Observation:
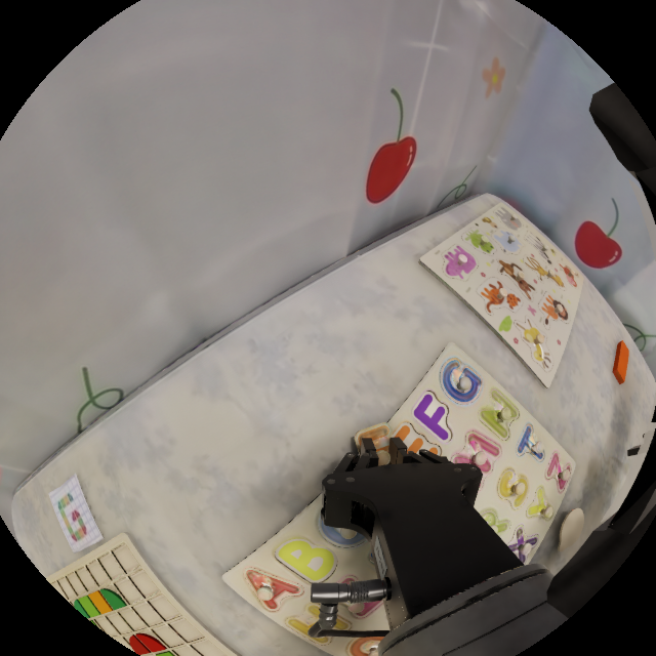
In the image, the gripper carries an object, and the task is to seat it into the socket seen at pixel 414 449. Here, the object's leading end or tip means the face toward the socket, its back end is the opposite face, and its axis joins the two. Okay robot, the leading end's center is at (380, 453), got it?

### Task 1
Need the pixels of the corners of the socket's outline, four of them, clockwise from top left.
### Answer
(404, 418), (444, 449), (424, 480), (382, 447)
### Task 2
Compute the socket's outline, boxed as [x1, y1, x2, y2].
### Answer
[382, 418, 444, 480]
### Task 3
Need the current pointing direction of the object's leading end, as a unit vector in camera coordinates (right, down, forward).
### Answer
[-0.03, 0.40, 0.92]
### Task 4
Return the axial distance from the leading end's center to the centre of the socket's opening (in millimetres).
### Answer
6 mm
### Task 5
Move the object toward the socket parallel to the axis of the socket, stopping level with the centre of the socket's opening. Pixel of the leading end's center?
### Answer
(378, 453)
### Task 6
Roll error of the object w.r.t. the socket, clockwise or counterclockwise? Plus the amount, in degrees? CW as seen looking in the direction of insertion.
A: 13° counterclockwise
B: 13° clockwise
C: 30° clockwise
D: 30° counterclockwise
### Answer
C
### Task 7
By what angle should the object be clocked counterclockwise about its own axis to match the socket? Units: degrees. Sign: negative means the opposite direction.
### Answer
30
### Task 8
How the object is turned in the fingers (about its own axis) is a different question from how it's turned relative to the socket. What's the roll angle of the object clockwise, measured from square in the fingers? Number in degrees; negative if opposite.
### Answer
-20
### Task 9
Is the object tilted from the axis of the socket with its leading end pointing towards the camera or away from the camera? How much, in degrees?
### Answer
away, 1°
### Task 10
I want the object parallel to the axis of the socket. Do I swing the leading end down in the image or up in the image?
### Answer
down
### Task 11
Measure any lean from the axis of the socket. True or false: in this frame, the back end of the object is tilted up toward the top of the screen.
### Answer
False
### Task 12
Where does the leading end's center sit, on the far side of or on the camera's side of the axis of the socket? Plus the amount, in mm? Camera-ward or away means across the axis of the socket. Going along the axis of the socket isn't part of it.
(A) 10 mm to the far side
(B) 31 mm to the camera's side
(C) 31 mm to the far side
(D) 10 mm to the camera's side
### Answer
B
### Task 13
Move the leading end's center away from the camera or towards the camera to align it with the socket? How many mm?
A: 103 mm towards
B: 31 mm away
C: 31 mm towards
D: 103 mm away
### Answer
B
